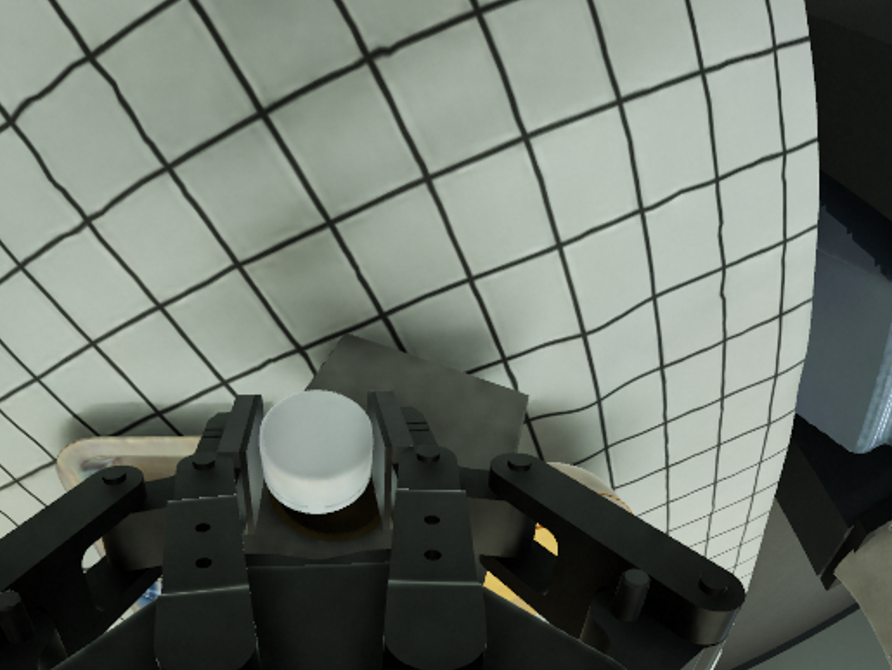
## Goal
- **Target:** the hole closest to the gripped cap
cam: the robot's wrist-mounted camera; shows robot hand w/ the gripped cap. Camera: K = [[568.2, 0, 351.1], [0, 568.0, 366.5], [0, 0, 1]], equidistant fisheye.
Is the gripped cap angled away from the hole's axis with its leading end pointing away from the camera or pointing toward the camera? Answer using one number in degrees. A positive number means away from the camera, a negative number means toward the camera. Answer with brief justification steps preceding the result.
If it were straight, the gripped cap would be seen about 39° from end-on
It's seen about 33° from end-on
Its tail end leans 39 - 33 = 6° toward the camera, so its leading end points away from the camera
Answer: 6

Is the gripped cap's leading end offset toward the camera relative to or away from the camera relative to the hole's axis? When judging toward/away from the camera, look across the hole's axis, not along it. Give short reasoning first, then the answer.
Leading end at [317, 466], hole at [330, 488]
Gap along the axis ≈ 13.0 mm
Pushed straight in, it lands at [314, 493]
Its miss has a component of 7.4 px toward the camera
Scale that way ≈ 2.62 px/mm
Offset = 7.4 / 2.62 = 2.8 mm
Answer: toward

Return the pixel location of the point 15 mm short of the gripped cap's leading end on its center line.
[316, 435]

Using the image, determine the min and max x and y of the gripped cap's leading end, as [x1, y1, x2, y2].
[263, 424, 370, 514]

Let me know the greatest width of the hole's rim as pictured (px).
108 px

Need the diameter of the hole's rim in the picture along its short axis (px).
85 px

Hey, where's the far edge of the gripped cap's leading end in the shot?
[322, 424]

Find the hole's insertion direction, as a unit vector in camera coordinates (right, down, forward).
[-0.12, 0.76, 0.64]

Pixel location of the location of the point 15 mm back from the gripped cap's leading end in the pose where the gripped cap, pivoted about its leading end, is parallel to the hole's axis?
[321, 431]
